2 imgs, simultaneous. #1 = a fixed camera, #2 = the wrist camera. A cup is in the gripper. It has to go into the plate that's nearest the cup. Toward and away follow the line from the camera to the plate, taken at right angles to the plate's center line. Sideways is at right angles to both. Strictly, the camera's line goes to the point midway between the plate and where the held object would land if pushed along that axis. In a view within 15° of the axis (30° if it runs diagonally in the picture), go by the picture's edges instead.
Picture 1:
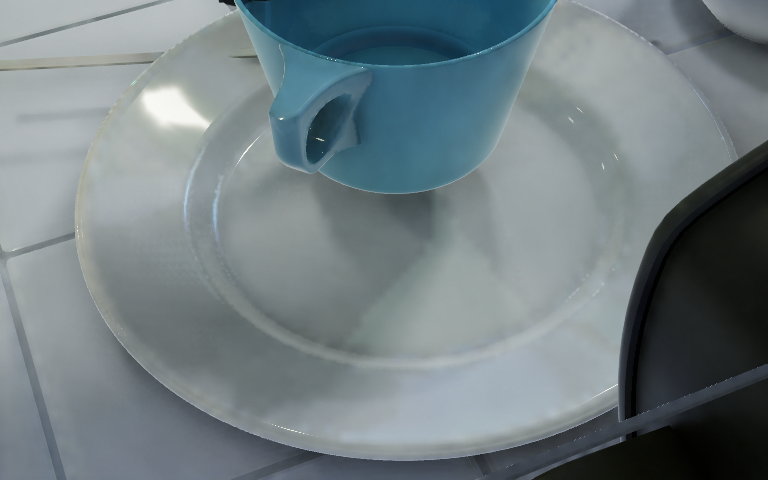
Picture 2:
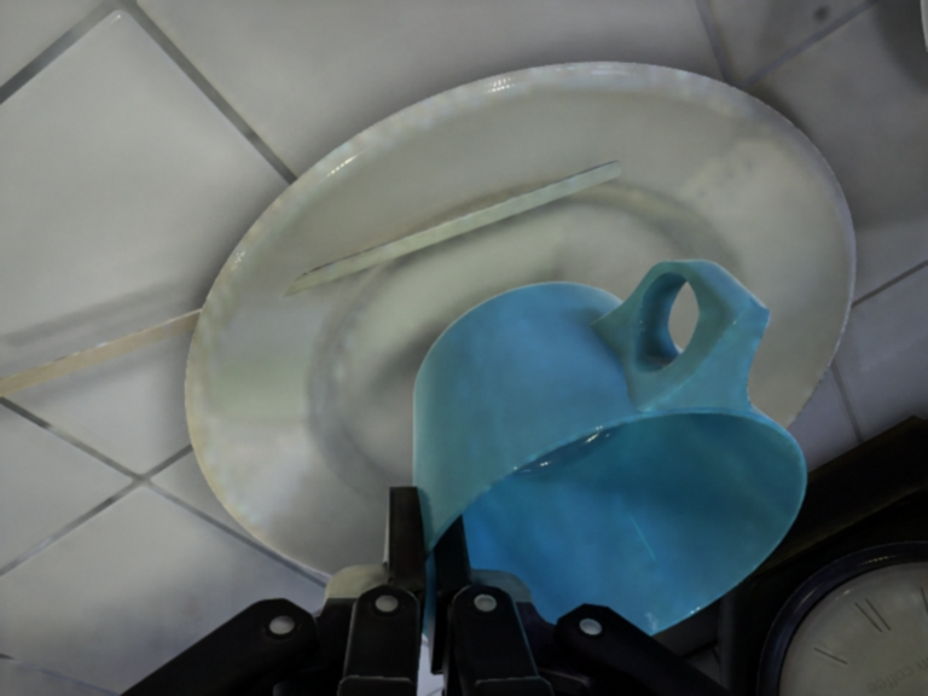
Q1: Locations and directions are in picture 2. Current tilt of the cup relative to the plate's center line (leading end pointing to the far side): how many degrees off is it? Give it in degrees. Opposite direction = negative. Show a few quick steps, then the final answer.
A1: Leading end at [528, 374]
50 mm back along its center line: [591, 508]
If it were straight, that would be at [587, 508]
The difference has a component of 1.8 px to the far side
At about 2.28 px/mm, that's 1.8 / 2.28 = 0.8 mm
Its tail end leans asin(0.8 / 50) = 1° that way, so its leading end points to the near side
Final answer: -1
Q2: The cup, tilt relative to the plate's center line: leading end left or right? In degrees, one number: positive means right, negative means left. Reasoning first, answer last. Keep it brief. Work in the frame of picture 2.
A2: Leading end at [528, 374]
50 mm back along its center line: [591, 508]
If it were straight, that would be at [587, 508]
The difference has a component of 4.4 px right
At about 4.05 px/mm, that's 4.4 / 4.05 = 1.1 mm
Its tail end leans asin(1.1 / 50) = 1° that way, so its leading end points left
Final answer: -1
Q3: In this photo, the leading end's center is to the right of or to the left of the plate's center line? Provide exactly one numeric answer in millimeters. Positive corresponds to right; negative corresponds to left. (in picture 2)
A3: -0.1
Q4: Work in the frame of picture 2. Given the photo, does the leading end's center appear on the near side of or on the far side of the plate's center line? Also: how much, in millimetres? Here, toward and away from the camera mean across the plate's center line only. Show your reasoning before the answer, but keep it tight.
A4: Picture 2: leading end at [528, 374], plate at [541, 402]
Picture 1: leading end at [395, 119], plate at [407, 168]
Let g be the gap along the axis, d the offset away from picture 2's camera, and s the offset to the right in picture 2
s ≈ -0.1 mm
In picture 2 it looks -8.9 mm out along the axis: 0.75 g + 0.66 d = -8.9
In picture 1 it looks 16.1 mm out along the axis: 0.71 g - 0.69 d + 0.13 s = 16.1
Solving: g = 4.6 mm, d = -18.7 mm
Final answer: 18.7 mm to the near side
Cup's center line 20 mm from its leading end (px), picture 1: [395, 73]
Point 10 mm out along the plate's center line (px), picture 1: [406, 146]
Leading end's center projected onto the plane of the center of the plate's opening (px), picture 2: [524, 364]
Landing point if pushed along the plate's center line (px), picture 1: [395, 130]
